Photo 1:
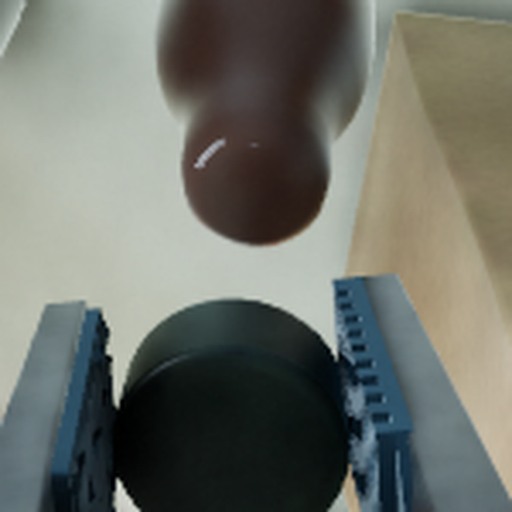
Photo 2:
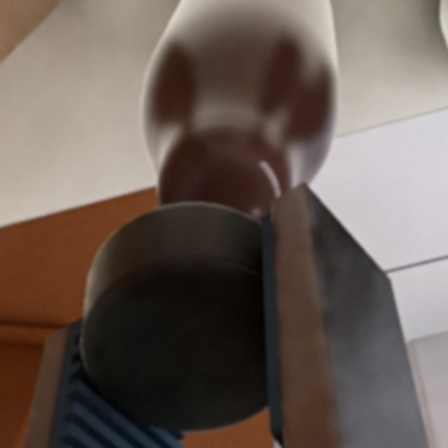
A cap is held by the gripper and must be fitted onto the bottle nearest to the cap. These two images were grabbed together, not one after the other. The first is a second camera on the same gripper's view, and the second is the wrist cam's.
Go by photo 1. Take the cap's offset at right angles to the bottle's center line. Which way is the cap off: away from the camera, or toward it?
away
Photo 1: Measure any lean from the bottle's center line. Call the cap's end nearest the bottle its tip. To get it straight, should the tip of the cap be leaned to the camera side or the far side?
Lean it 11° to the camera side.
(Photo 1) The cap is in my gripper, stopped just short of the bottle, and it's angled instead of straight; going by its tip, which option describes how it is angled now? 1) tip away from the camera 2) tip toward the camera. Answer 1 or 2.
1
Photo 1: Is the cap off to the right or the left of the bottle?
It's off to the left.
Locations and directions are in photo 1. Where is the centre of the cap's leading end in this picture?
(235, 395)
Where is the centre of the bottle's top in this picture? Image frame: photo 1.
(254, 197)
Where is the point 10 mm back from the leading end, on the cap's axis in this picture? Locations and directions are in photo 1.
(231, 434)
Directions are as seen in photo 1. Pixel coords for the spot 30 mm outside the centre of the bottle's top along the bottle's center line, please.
(248, 305)
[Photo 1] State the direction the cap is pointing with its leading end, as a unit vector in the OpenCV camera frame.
[0.09, -0.33, 0.94]
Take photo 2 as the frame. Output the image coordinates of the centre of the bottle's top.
(221, 205)
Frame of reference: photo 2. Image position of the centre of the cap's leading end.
(192, 289)
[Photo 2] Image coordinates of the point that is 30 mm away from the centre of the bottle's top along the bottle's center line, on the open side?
(208, 273)
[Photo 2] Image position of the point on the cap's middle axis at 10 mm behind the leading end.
(193, 330)
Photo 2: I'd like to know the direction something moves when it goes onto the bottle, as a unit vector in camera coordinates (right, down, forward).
[0.04, -0.37, 0.93]
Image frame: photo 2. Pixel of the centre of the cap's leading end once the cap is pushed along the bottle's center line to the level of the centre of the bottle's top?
(215, 183)
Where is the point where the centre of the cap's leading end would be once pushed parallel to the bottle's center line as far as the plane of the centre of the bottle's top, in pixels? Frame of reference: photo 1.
(246, 217)
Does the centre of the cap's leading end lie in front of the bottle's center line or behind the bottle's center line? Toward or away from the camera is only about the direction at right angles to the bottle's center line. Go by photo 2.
In front
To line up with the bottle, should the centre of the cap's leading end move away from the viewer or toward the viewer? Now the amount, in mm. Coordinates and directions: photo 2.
Away, 4.1 mm
